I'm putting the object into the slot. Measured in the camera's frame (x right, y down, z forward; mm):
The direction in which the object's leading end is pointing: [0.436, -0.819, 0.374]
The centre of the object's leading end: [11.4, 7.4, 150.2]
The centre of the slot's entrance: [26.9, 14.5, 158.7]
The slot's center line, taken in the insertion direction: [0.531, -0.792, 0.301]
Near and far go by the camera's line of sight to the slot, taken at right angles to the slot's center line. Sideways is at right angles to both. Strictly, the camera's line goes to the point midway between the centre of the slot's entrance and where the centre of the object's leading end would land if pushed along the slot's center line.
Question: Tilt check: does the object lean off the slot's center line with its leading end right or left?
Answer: Left
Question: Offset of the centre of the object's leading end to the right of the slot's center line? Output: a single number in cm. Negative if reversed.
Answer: -1.56
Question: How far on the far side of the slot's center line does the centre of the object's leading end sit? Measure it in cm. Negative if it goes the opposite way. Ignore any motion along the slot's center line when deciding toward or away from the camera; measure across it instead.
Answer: -0.97
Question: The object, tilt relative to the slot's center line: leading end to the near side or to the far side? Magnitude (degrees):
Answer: 4 degrees to the far side
